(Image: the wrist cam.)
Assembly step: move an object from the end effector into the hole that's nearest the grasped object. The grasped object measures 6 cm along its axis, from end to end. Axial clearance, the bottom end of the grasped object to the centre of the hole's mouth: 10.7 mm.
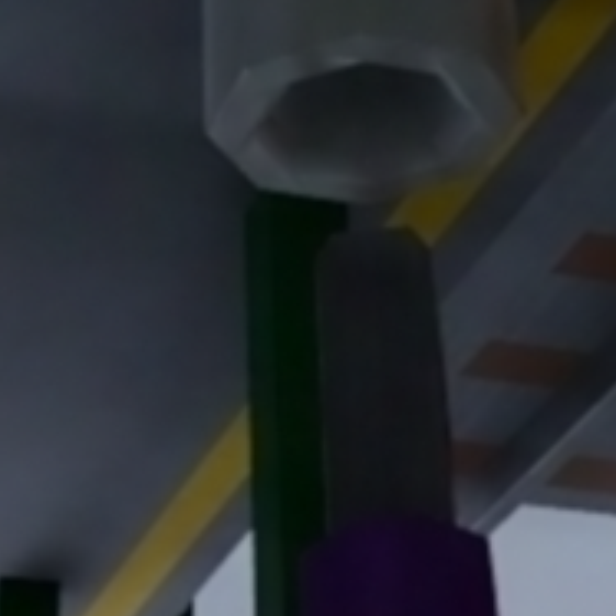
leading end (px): (375, 250)
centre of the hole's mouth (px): (365, 125)
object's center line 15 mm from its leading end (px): (389, 438)
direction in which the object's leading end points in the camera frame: [-0.04, -0.68, 0.73]
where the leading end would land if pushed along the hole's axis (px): (367, 120)
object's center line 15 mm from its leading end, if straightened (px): (388, 451)
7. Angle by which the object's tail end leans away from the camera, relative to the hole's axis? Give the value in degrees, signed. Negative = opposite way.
-7
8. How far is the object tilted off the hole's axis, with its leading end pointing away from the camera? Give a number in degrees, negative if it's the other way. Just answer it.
7
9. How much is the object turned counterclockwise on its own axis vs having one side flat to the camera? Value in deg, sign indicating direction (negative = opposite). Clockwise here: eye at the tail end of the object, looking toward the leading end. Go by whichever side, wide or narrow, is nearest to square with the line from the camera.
4
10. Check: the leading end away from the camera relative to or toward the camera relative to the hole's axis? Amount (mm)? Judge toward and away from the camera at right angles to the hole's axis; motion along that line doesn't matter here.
0.7 mm toward
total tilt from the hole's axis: 7 degrees
